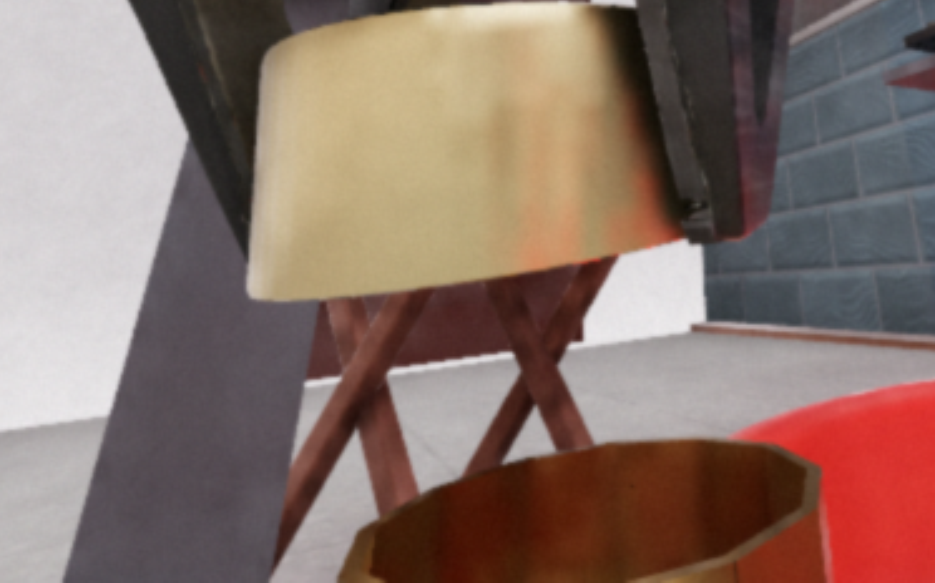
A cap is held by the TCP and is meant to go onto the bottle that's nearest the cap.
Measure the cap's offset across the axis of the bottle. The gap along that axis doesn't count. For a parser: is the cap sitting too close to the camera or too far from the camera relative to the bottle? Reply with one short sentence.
It is too far from the camera.

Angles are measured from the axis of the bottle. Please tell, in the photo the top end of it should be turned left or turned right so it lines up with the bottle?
right

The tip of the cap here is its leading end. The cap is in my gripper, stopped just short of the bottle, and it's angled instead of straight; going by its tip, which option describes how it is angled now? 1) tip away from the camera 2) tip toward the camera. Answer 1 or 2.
1

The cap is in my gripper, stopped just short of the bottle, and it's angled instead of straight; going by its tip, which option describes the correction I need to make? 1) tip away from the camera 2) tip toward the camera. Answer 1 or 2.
2

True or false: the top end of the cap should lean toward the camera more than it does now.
False

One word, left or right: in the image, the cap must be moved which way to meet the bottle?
right

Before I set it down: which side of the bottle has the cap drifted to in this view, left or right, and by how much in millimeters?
Left, 9 millimeters
